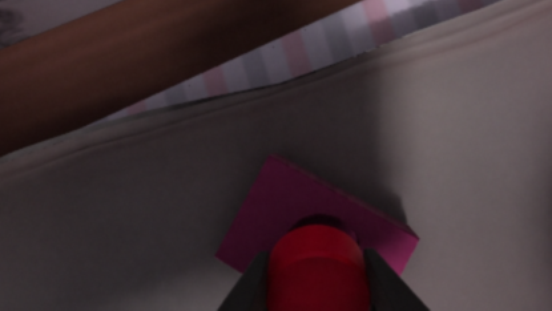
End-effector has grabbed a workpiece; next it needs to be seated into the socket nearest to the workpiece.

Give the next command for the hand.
Swing the workpiece's back end 7° left and 16° towards the camera, pivoting on its leading end. Shift the workpiece 1.1 mm right and 6.1 mm away from the camera. Then push it straight in.

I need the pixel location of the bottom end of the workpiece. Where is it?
(316, 267)

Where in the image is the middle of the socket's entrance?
(321, 254)

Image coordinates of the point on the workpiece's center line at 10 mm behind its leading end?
(317, 290)

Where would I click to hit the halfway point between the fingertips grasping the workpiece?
(316, 265)

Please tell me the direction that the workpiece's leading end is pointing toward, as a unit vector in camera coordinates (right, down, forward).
[0.01, -0.24, 0.97]

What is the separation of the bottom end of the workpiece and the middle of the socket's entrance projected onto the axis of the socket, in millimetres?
31.5 mm

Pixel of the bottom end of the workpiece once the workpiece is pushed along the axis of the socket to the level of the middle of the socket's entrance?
(320, 238)

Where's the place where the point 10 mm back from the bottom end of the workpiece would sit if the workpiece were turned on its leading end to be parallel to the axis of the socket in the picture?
(314, 280)
